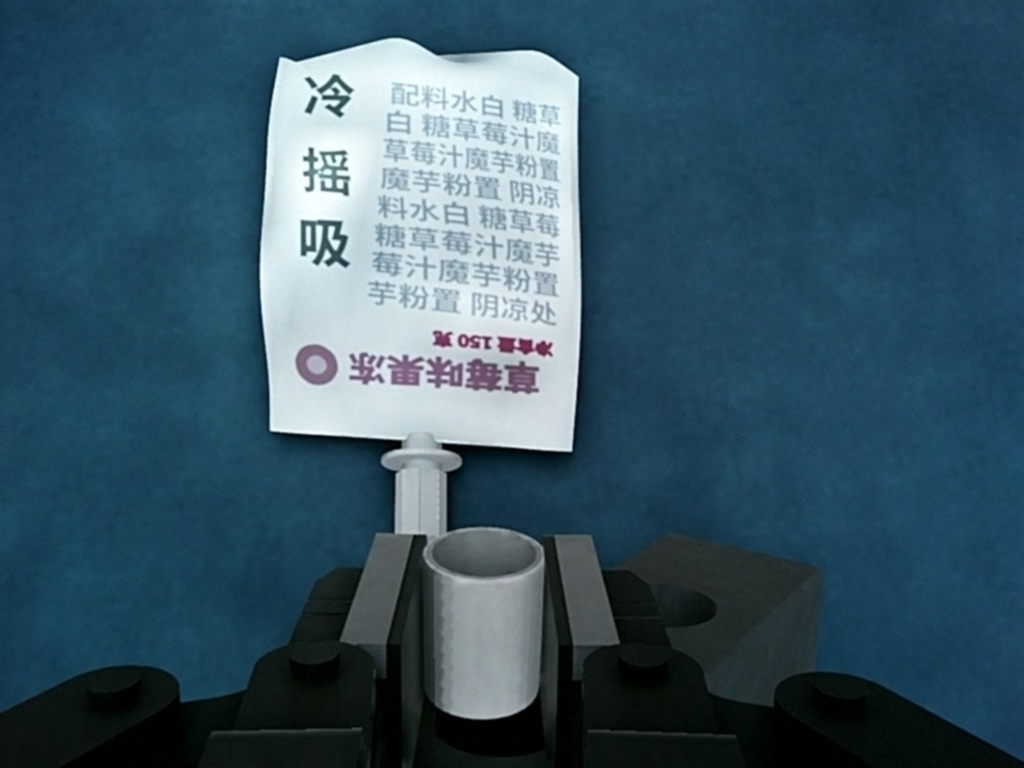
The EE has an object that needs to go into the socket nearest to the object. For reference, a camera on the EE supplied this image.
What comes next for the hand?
Tilt the object's rear end 5.2° away from the camera, pivoting on its leading end. Shift the object 3 mm right and 8 mm away from the camera. Then slide it straight in.
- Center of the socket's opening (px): [499, 721]
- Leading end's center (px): [481, 687]
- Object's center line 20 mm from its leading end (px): [484, 555]
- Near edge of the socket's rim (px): [498, 757]
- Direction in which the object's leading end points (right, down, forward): [-0.03, 0.95, 0.30]
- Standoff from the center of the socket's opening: 10 mm
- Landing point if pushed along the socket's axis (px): [480, 751]
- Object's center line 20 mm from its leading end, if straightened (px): [484, 549]
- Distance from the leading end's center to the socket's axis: 9 mm
